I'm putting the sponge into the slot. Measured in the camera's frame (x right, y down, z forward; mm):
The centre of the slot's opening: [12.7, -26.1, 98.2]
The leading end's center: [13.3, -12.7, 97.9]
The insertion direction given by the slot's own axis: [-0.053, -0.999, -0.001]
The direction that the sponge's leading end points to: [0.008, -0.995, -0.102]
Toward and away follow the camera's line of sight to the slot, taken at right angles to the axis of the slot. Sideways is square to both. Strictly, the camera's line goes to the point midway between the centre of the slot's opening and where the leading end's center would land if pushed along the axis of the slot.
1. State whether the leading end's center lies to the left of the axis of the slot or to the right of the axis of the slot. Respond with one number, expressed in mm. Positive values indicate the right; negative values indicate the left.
-0.1

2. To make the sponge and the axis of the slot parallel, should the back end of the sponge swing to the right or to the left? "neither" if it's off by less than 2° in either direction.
Right

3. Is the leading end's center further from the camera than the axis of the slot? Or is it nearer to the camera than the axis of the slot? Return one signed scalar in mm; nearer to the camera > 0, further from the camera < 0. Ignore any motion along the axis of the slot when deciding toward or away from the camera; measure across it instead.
0.4

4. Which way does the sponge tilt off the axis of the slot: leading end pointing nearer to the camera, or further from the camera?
Nearer
